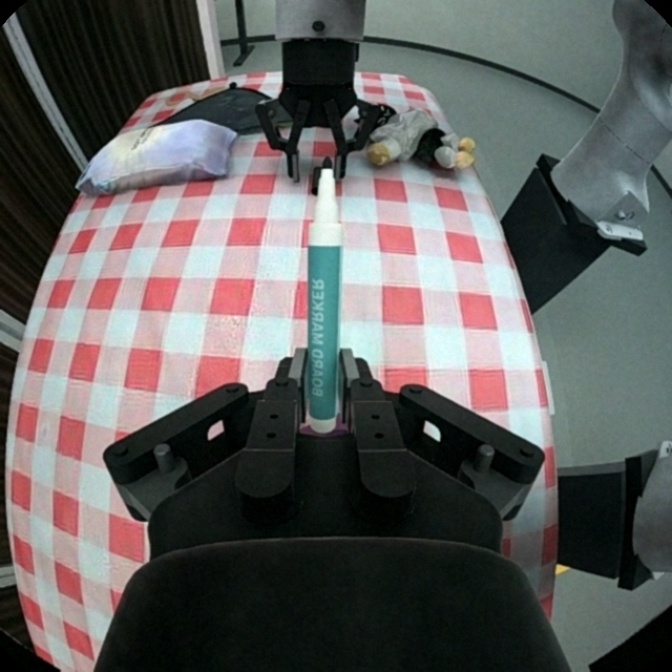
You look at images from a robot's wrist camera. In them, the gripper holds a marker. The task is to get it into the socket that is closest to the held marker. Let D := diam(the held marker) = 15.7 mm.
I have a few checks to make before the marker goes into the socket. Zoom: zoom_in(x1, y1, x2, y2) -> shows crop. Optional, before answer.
zoom_in(250, 330, 390, 470)
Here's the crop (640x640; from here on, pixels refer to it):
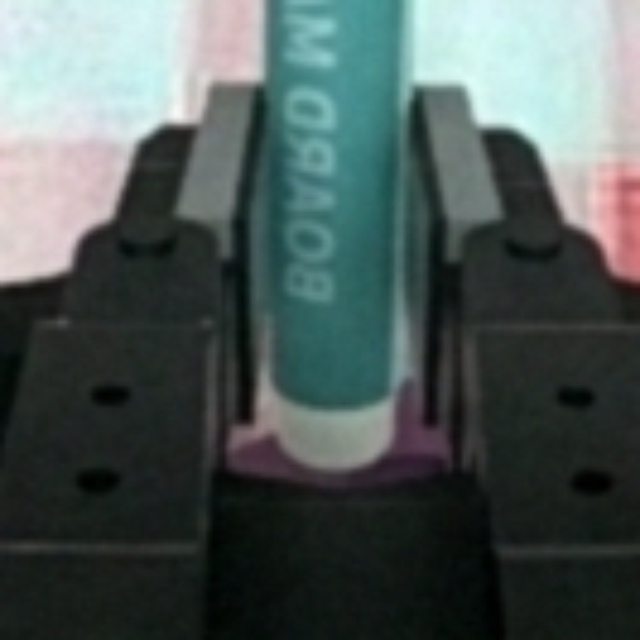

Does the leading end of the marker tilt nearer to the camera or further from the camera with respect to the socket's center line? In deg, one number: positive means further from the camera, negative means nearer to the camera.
13

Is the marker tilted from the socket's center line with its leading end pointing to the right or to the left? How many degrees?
0°
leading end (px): [334, 439]
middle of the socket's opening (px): [416, 483]
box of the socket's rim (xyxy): [342, 454, 490, 516]
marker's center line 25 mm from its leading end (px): [336, 264]
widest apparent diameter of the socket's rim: 149 px
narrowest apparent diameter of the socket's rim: 62 px
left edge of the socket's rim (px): [342, 482]
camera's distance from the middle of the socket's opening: 18.2 cm
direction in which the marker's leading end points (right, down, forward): [-0.03, 0.94, 0.35]
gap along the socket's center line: 7.1 mm
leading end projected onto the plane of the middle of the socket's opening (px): [334, 491]
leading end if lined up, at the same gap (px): [418, 432]
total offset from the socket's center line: 10.4 mm
